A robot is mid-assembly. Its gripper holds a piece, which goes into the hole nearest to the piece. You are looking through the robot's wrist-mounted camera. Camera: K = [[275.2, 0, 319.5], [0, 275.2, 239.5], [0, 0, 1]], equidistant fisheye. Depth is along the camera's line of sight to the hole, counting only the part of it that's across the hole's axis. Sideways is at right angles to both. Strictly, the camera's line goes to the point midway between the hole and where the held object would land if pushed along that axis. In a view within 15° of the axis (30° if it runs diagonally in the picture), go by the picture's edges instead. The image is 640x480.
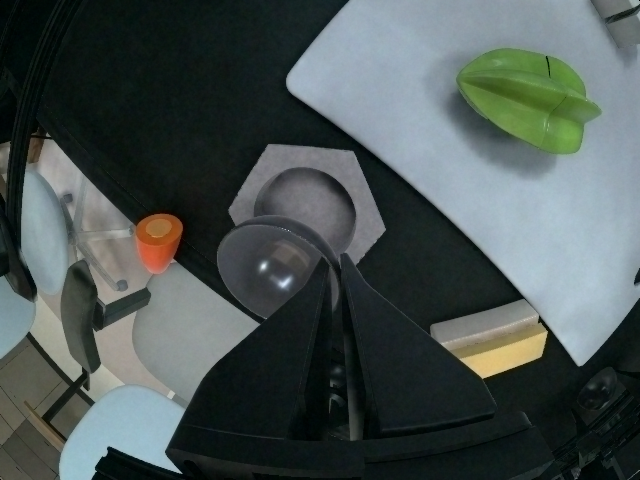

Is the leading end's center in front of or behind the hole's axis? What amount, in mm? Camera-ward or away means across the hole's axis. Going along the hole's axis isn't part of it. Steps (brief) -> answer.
Leading end at [296, 244], hole at [303, 219]
Gap along the axis ≈ 4.8 mm
Pushed straight in, it lands at [298, 241]
Its miss has a component of 21.2 px away from the viewer
Scale that way ≈ 2.03 px/mm
Offset = 21.2 / 2.03 = 10.4 mm
=> Behind, 10.4 mm

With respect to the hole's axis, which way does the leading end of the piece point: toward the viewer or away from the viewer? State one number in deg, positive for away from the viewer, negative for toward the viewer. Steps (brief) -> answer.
Leading end at [296, 244]
20 mm back along its center line: [280, 272]
If it were straight, that would be at [286, 262]
The difference has a component of 12.6 px away from the viewer
At about 2.23 px/mm, that's 12.6 / 2.23 = 5.7 mm
Its tail end leans asin(5.7 / 20) = 17° that way, so its leading end points toward the viewer
=> -17

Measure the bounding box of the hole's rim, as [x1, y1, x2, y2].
[253, 167, 356, 267]

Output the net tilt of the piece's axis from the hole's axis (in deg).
16°
